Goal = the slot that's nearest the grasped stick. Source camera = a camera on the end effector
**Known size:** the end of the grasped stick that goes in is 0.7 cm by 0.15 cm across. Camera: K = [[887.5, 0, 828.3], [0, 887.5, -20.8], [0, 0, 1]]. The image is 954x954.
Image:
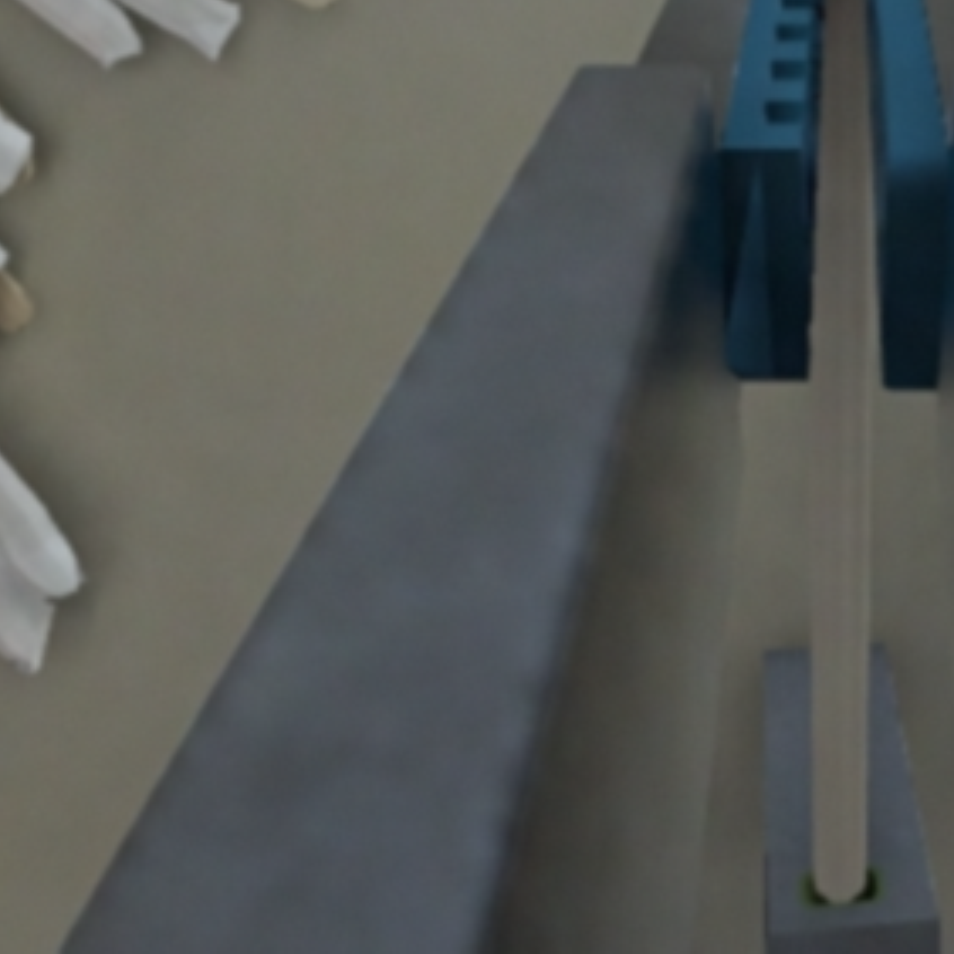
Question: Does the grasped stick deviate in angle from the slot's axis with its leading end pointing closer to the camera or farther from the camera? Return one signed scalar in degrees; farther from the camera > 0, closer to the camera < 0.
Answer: 17
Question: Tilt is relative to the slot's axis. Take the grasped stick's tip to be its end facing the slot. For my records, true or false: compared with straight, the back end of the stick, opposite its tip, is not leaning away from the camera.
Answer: True
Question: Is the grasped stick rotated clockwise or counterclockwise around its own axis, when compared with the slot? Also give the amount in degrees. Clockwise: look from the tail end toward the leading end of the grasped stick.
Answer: 5° clockwise
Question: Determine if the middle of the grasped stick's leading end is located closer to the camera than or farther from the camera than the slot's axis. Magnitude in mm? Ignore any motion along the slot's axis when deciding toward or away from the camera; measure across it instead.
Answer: 5.8 mm closer
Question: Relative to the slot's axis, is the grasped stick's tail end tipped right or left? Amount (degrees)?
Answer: 0°
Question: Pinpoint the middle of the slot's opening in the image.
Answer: (841, 886)
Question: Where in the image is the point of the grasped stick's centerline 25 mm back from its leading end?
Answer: (839, 761)
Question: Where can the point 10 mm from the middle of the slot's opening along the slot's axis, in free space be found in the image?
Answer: (840, 815)
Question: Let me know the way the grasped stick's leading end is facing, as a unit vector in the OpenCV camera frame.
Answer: [0.00, 0.97, 0.26]
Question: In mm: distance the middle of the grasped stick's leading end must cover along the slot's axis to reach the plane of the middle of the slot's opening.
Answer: 4.3 mm
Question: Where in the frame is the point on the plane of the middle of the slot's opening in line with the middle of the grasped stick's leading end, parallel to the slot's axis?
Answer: (839, 928)
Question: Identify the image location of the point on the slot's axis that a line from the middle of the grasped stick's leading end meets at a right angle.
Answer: (841, 855)
